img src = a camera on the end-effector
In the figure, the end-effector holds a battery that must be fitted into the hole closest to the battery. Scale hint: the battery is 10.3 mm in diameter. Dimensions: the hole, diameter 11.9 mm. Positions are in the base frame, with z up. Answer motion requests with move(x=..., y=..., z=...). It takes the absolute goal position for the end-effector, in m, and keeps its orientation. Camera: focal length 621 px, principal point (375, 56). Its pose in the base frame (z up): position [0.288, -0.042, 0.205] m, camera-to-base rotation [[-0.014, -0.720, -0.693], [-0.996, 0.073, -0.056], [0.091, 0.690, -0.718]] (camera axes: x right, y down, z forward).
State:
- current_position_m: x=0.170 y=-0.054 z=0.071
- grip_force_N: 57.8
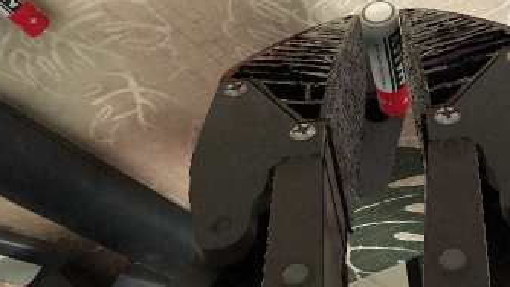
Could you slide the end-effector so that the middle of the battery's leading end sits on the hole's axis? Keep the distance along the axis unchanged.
move(x=0.172, y=-0.049, z=0.068)
